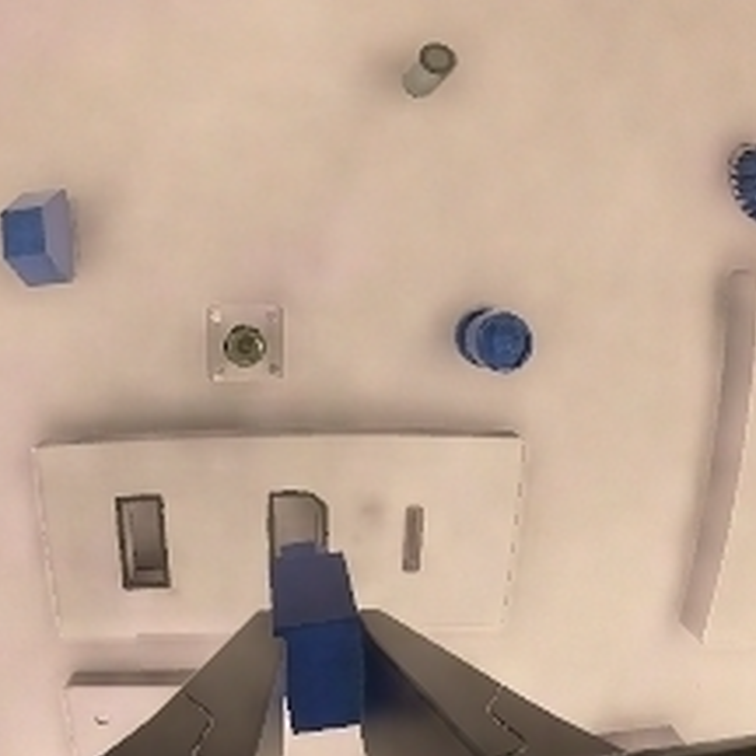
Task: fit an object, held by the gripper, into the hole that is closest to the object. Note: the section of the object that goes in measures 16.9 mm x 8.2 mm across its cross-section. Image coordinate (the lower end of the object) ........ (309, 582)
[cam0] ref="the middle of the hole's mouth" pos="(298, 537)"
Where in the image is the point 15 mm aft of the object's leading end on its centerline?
(317, 633)

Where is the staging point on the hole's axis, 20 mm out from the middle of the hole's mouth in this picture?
(304, 570)

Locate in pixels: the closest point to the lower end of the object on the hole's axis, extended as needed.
(311, 613)

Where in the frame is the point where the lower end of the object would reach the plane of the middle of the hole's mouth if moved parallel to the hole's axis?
(296, 513)

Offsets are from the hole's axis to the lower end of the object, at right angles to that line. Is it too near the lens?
Yes

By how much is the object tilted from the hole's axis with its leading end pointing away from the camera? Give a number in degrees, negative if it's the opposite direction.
-9

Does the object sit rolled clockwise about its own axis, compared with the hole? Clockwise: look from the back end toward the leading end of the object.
no

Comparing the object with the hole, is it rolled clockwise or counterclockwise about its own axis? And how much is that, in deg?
9° counterclockwise

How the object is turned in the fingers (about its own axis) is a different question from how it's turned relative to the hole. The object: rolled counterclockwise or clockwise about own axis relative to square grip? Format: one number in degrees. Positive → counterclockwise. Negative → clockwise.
9

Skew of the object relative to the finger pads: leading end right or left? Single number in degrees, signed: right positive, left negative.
-1

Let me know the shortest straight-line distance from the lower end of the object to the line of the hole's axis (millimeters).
6
